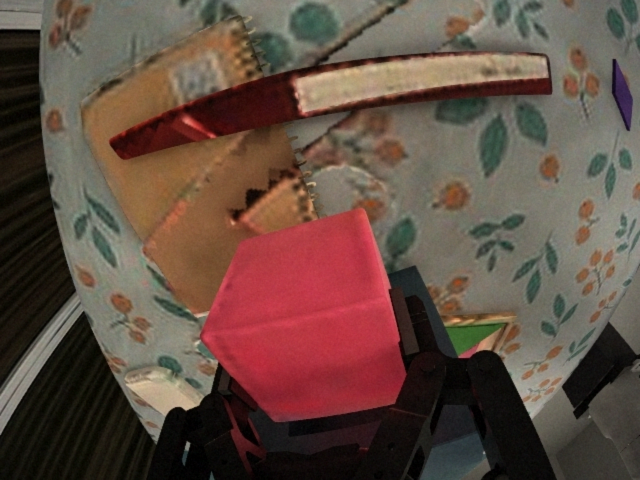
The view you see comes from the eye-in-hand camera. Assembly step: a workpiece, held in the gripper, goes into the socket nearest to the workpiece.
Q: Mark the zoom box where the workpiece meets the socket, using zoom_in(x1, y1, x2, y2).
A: zoom_in(190, 150, 520, 480)
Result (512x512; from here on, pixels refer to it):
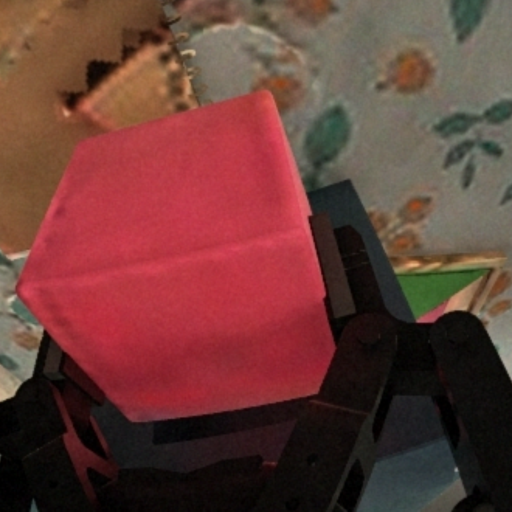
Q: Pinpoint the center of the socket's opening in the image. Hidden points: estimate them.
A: x=239, y=354
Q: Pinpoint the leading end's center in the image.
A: x=235, y=323
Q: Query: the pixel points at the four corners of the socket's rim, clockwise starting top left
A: x=161, y=311, x=311, y=271, x=346, y=405, x=152, y=445
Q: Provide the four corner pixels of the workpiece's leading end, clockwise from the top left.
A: x=149, y=274, x=317, y=233, x=356, y=385, x=132, y=424
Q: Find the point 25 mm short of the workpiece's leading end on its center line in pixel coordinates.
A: x=214, y=278
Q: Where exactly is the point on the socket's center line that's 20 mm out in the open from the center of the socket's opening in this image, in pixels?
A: x=224, y=326
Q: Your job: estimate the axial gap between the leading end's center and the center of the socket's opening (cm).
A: 3.05
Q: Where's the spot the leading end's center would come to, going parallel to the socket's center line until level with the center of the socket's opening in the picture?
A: x=258, y=367
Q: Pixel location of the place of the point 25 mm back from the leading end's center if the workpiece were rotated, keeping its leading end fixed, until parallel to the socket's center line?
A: x=212, y=277
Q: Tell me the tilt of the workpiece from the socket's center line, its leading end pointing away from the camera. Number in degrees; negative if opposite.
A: +2
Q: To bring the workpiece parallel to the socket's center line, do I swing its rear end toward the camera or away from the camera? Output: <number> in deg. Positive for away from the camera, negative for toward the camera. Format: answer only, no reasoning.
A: +2
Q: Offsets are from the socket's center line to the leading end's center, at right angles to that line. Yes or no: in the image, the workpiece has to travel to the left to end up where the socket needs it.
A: Yes
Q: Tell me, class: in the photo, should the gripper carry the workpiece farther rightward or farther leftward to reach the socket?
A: It should carry it farther leftward.
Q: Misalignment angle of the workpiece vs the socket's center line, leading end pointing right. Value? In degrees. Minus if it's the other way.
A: -1
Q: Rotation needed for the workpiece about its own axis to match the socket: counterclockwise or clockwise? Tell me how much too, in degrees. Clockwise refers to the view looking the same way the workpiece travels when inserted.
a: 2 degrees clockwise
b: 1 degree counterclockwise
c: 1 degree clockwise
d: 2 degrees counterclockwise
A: d
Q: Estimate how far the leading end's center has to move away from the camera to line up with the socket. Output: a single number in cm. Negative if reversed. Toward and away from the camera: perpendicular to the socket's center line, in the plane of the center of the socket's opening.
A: +1.06
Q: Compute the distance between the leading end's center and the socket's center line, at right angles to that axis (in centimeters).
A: 1.14
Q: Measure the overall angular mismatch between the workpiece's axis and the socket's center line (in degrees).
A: 2
